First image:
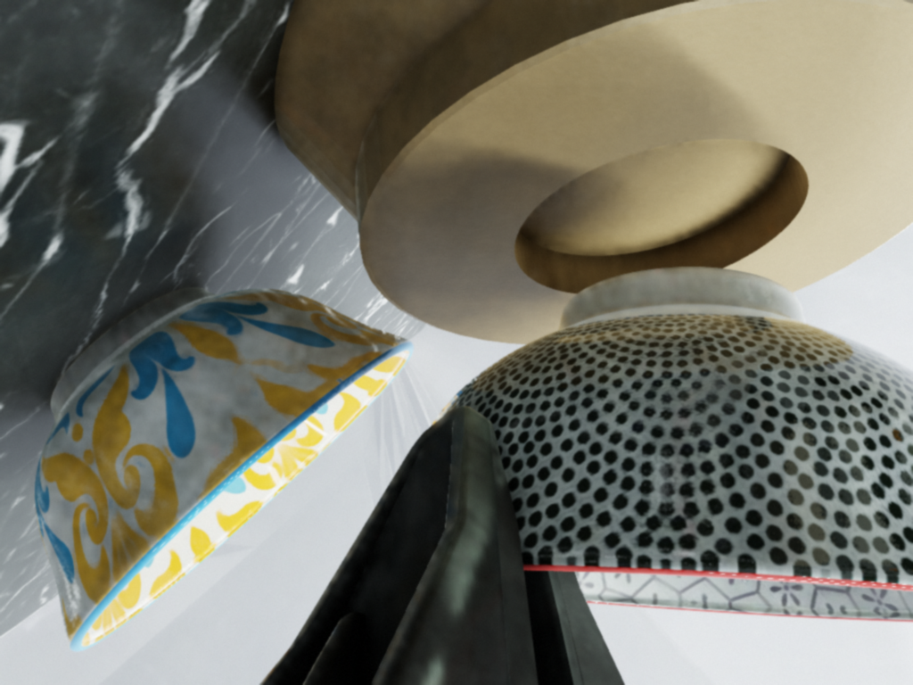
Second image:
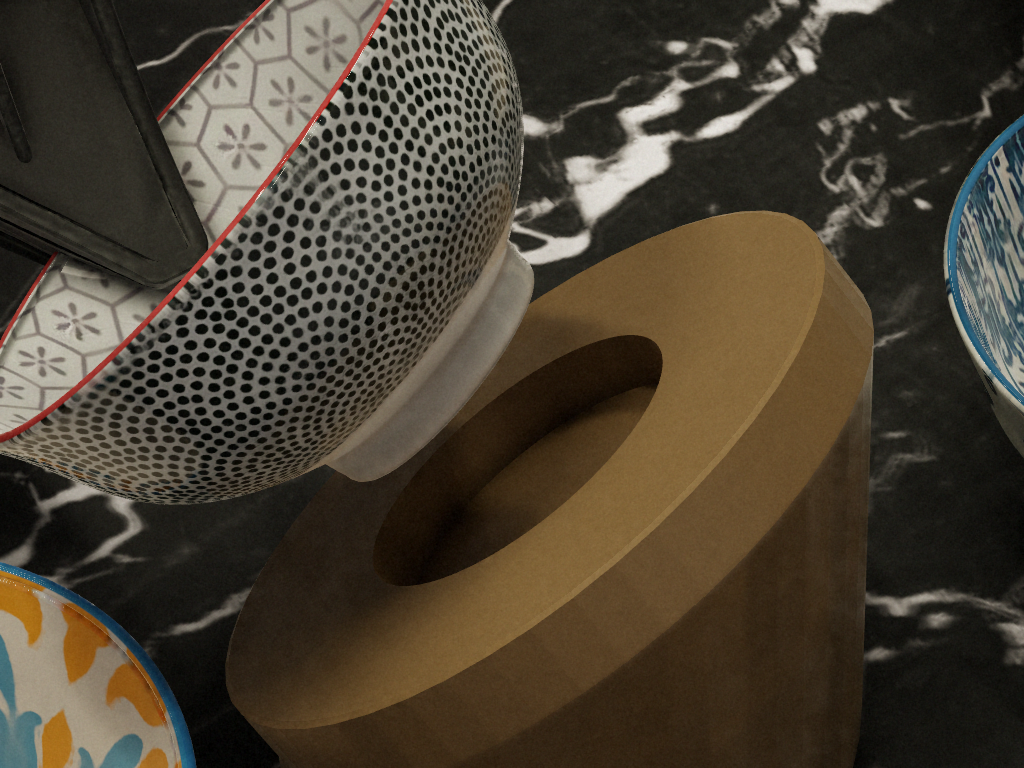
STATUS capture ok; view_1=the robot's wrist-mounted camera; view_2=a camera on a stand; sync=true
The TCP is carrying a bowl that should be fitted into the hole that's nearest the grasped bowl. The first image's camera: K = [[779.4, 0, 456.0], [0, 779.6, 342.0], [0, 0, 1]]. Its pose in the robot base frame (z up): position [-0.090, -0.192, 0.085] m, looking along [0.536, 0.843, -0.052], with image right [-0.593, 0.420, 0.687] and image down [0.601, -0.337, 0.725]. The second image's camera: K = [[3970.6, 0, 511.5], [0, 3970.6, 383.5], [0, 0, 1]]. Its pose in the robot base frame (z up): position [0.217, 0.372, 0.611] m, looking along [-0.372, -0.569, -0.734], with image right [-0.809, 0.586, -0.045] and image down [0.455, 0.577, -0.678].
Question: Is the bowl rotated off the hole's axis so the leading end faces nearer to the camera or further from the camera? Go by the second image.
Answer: nearer
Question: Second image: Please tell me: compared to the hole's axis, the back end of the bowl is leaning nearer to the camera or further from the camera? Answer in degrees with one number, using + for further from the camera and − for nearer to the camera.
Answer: 3
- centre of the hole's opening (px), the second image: (515, 458)
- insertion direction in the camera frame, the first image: [-0.12, -0.92, 0.38]
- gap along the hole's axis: 20.6 mm
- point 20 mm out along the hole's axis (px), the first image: (676, 311)
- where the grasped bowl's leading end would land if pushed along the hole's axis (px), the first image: (656, 230)
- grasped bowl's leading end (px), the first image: (676, 314)
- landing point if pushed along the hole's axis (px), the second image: (515, 459)
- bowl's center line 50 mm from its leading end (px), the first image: (683, 556)
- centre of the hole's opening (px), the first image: (656, 230)
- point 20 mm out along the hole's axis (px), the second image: (447, 375)
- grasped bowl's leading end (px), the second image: (444, 374)
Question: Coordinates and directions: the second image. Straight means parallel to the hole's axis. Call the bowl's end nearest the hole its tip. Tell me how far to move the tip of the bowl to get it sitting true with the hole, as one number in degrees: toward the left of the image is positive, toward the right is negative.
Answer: 11°
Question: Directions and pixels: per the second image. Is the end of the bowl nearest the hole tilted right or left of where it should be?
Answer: right
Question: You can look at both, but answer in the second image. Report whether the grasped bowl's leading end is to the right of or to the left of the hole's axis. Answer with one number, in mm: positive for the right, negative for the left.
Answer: -0.3
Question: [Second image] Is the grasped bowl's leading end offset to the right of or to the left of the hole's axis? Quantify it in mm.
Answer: left, 0.3 mm
